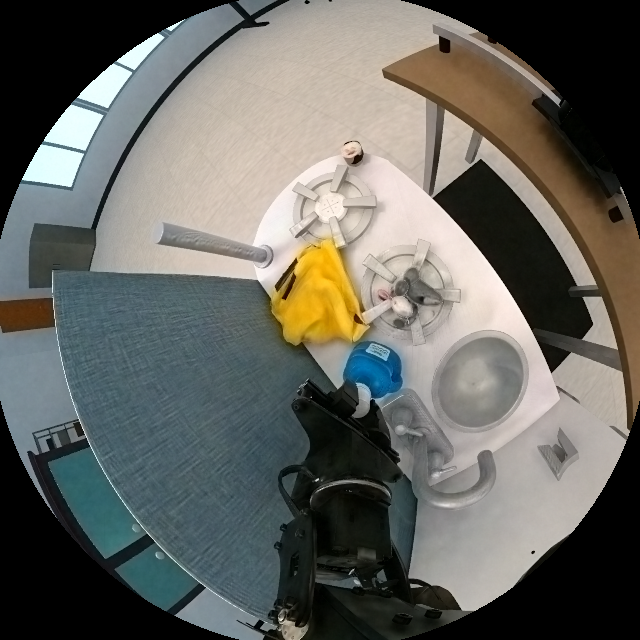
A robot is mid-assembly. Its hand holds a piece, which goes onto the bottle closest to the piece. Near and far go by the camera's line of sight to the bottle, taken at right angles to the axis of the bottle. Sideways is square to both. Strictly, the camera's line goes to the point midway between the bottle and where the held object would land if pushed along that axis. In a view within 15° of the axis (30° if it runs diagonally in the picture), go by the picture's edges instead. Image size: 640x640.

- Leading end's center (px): (356, 394)
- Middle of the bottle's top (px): (361, 386)
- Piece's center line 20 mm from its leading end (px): (357, 406)
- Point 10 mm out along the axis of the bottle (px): (359, 390)
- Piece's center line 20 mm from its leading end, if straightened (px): (351, 403)
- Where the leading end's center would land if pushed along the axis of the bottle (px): (361, 387)
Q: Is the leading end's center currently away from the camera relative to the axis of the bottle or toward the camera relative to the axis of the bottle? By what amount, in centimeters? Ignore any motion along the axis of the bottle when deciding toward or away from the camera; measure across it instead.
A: Away, 0.09 cm
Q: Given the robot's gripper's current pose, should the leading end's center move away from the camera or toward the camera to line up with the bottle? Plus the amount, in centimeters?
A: Toward, 0.09 cm
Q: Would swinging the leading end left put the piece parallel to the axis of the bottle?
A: No
